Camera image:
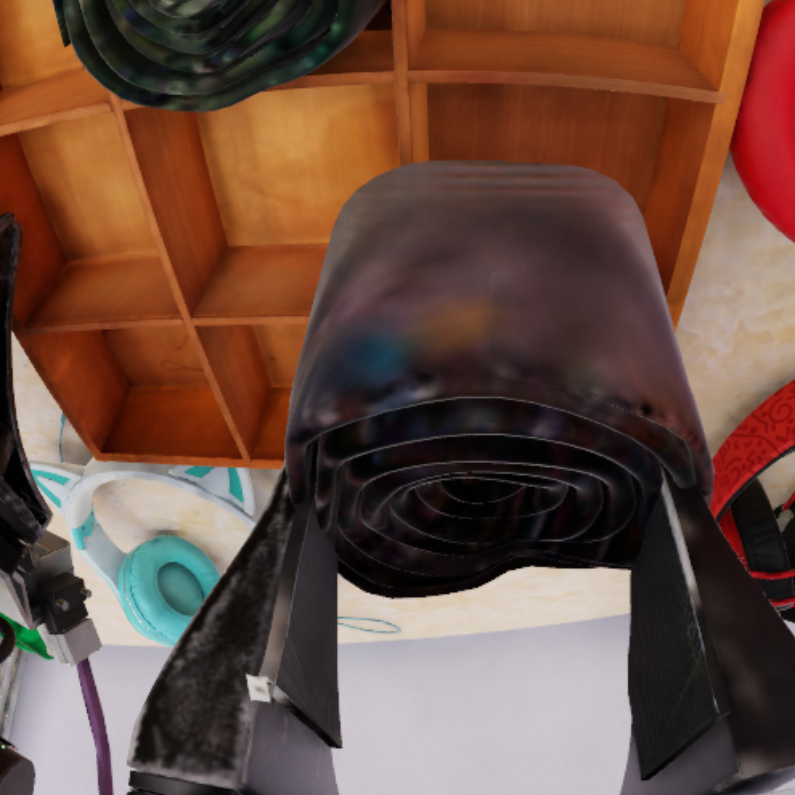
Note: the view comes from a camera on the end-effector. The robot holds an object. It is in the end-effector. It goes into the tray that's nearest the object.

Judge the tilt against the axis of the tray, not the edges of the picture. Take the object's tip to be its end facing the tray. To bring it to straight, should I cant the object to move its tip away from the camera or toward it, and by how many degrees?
Tip away from the camera, 5°
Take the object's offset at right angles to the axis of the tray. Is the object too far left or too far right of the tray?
left
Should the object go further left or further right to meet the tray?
right
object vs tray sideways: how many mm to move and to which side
20 mm, right
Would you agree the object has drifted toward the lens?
No
